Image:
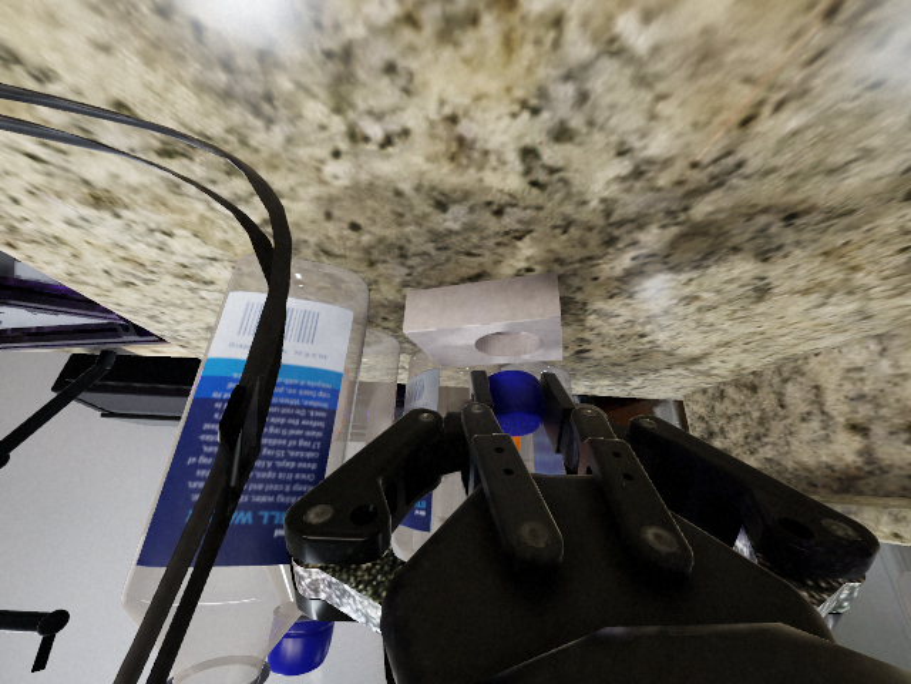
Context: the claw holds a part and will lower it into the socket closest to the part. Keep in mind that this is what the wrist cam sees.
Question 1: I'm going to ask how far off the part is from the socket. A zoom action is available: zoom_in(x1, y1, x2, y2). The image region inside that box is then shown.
zoom_in(430, 300, 580, 450)
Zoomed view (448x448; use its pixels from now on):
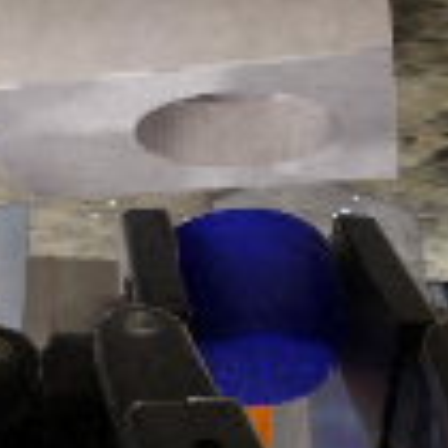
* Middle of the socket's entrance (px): (236, 133)
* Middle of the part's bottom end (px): (240, 255)
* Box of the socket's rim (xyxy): [134, 90, 341, 168]
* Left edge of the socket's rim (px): (134, 135)
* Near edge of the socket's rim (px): (235, 90)
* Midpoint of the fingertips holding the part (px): (241, 265)
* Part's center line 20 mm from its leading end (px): (250, 361)
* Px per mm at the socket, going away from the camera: 2.1
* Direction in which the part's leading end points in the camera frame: [0.02, -0.76, 0.65]
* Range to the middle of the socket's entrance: 17.9 cm
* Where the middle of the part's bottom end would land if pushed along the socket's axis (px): (237, 137)
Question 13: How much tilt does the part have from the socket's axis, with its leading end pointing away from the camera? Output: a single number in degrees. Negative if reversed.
18.1
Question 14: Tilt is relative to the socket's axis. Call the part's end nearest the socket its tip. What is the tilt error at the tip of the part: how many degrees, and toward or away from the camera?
18.1° away from the camera
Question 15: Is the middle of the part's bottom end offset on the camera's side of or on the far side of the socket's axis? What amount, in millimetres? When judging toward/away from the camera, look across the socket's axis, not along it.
Far side, 1.9 mm
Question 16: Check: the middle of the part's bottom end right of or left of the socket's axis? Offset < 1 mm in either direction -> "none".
none
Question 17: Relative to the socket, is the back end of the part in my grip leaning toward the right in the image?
Yes
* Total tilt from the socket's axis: 18.4°
